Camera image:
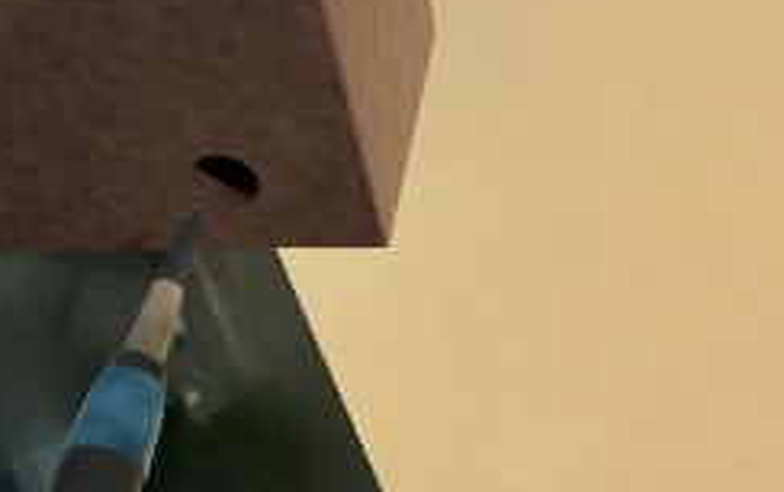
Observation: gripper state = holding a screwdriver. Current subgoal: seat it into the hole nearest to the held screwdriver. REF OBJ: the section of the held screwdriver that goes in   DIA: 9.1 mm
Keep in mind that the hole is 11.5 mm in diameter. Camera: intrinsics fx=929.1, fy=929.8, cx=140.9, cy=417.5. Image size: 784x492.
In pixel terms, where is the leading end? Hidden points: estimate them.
x=196, y=210
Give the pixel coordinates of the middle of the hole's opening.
x=224, y=180
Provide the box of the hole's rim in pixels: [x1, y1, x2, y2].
[189, 155, 260, 204]
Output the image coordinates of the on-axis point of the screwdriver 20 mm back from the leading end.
x=159, y=311
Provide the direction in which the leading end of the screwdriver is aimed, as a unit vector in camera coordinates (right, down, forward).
[0.29, -0.83, 0.48]
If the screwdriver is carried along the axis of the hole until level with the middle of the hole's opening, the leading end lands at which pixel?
x=212, y=164
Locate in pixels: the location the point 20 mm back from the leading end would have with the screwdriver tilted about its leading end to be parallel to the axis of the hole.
x=161, y=319
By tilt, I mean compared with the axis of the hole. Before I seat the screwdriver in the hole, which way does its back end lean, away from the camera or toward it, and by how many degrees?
Toward the camera, by 5.7 degrees.
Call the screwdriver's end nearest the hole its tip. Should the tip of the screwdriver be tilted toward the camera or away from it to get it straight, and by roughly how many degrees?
Toward the camera, 5.7°
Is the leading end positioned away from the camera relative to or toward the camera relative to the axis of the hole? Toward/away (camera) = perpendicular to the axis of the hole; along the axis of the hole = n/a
toward
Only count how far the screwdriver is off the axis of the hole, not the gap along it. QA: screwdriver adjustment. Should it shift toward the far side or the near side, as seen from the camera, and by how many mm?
Far side, 2.9 mm
